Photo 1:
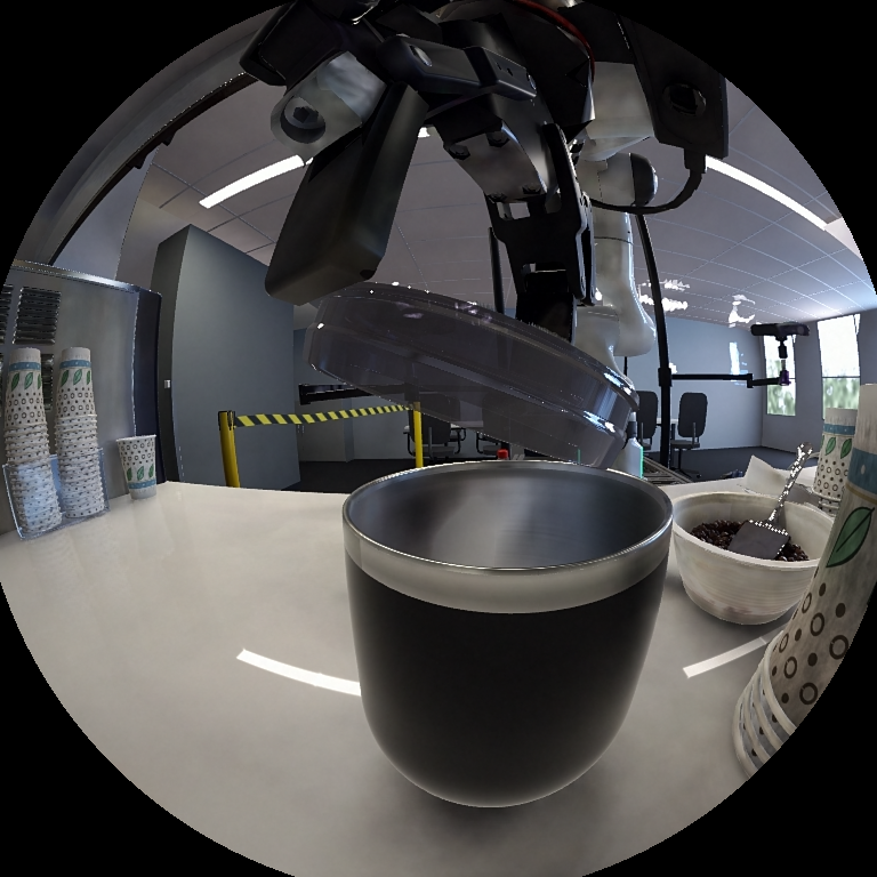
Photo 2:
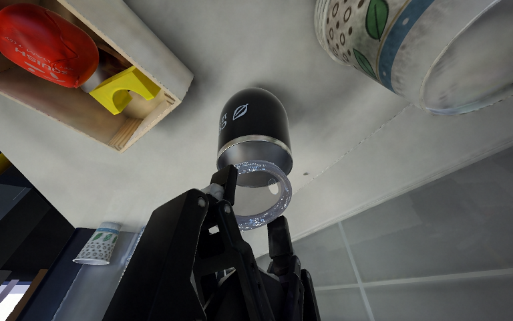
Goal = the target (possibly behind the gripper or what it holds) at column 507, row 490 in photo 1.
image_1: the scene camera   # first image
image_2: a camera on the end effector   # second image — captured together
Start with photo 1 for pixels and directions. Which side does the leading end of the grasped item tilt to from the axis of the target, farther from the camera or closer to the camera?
farther
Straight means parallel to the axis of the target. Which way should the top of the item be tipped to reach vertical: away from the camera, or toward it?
away
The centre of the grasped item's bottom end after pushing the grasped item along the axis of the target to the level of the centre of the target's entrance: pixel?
[460, 492]
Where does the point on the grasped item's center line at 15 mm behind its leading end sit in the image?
[479, 347]
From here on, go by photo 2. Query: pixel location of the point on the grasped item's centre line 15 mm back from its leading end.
[254, 201]
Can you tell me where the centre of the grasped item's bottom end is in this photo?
[251, 190]
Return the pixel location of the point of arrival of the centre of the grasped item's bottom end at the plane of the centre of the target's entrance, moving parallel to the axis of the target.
[251, 174]
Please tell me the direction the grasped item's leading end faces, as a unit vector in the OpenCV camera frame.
[-0.22, -0.49, 0.84]
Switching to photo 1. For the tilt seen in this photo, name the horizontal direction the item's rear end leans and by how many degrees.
Right, 22°
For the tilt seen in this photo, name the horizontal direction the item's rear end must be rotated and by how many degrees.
Left, 22°
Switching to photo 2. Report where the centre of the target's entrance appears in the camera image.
[254, 168]
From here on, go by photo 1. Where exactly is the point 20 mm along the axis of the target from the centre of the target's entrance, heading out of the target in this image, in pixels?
[507, 408]
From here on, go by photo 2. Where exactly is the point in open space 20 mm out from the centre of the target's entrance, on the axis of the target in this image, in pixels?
[255, 184]
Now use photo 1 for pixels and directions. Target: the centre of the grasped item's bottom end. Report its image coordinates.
[457, 407]
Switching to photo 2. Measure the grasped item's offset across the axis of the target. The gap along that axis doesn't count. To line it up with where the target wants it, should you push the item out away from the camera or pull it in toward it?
Pull in
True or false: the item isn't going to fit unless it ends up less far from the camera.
True
